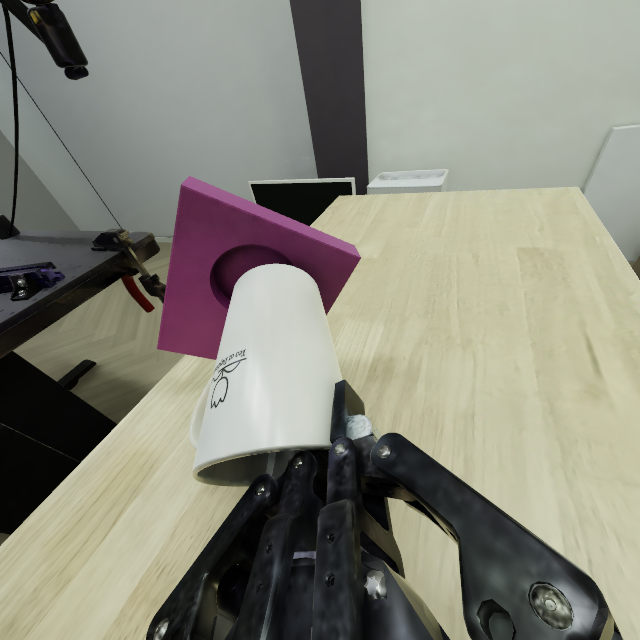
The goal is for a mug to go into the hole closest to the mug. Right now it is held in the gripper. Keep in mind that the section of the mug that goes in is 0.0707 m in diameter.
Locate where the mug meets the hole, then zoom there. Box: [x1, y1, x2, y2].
[130, 200, 480, 550]
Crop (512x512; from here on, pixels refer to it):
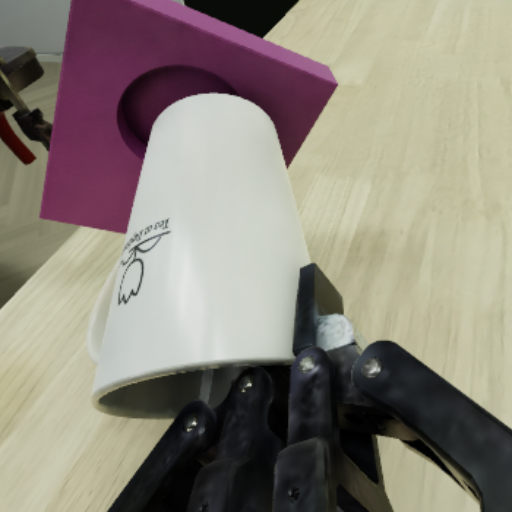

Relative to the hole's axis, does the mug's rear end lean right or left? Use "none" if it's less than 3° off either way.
none

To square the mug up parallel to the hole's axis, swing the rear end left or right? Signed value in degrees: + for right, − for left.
+1

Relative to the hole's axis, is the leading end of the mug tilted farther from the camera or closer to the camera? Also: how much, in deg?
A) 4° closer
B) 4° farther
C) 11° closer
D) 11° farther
C

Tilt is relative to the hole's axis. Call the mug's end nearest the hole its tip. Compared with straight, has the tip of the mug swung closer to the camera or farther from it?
closer

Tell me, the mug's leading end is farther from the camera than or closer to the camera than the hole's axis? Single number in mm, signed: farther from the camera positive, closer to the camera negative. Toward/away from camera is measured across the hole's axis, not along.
+2.2

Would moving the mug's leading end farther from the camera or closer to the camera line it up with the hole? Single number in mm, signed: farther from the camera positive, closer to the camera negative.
-2.2
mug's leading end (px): (216, 138)
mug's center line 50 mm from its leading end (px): (216, 213)
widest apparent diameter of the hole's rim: 132 px
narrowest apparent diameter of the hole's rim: 108 px
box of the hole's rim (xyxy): [116, 65, 247, 173]
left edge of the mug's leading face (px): (153, 136)
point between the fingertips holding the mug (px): (307, 287)
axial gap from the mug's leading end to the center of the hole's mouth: 9.5 mm
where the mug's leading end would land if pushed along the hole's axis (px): (215, 129)
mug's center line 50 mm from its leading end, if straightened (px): (218, 200)
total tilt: 11°
